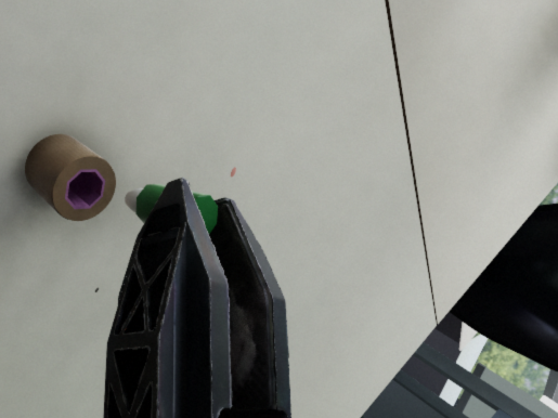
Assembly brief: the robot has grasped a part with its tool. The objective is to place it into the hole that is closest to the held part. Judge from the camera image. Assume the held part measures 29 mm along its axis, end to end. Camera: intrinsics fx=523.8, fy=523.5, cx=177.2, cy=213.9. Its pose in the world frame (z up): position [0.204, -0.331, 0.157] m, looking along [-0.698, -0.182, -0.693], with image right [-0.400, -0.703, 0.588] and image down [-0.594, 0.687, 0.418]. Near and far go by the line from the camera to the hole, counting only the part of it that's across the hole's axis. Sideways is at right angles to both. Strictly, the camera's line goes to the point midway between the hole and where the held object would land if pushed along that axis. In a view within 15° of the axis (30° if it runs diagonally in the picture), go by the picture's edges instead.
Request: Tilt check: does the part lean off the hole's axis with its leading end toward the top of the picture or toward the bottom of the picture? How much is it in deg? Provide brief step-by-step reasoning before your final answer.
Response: Leading end at [130, 198]
20 mm back along its center line: [178, 210]
If it were straight, that would be at [170, 228]
The difference has a component of 18.7 px toward the top of the picture
At about 3.82 px/mm, that's 18.7 / 3.82 = 4.9 mm
Its rear end leans asin(4.9 / 20) = 14° that way, so its leading end points toward the bottom of the picture
Answer: Down, 14 deg

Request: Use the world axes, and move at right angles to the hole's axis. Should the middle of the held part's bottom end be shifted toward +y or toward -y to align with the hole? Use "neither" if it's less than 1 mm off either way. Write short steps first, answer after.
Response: Move toward the bottom of the picture ≈ 6.3 mm, along [-0.18, 0.98, 0.00]
Move away from the viewer ≈ 0.9 mm, along [-0.98, -0.18, 0.00]
y: 6.3 × 0.98 + 0.9 × -0.18 = 6.0 mm
Answer: +y

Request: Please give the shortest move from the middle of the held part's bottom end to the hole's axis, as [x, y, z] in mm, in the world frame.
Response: [-2.1, 6.0, 0.0]

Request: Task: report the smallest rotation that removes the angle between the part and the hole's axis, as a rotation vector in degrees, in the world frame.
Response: [-13, -6, 0]

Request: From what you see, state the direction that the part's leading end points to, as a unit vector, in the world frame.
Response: [-0.11, 0.23, -0.97]
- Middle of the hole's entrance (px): [85, 189]
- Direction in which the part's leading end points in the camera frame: [-0.69, -0.18, 0.70]
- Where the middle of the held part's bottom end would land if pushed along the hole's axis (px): [96, 172]
